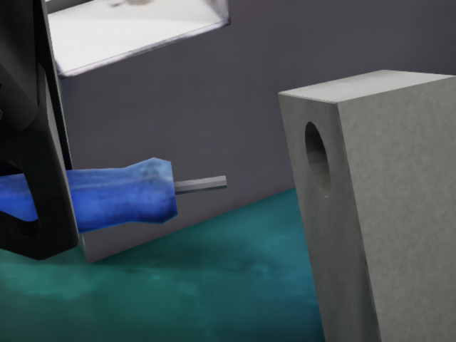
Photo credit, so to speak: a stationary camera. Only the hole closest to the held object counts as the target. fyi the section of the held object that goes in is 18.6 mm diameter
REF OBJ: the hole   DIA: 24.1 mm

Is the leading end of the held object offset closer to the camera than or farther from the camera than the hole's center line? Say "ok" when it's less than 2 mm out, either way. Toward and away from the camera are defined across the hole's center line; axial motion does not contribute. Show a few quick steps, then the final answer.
Leading end at [226, 181], hole at [317, 159]
Gap along the axis ≈ 29.6 mm
Pushed straight in, it lands at [317, 161]
Its miss has a component of 0.3 px farther from the camera
Scale that way ≈ 0.8 px/mm
Offset = 0.3 / 0.8 = 0.4 mm
Answer: ok
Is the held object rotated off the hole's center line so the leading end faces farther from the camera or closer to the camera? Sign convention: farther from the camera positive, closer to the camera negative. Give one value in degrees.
-9
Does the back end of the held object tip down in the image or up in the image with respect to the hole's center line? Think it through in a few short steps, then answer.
Leading end at [226, 181]
50 mm back along its center line: [63, 203]
If it were straight, that would be at [66, 218]
The difference has a component of 15.0 px up in the image
At about 3.31 px/mm, that's 15.0 / 3.31 = 4.5 mm
Its back end leans asin(4.5 / 50) = 5° that way, so its leading end points down in the image
Answer: Up
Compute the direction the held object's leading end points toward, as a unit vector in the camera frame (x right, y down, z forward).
[0.99, -0.13, 0.04]
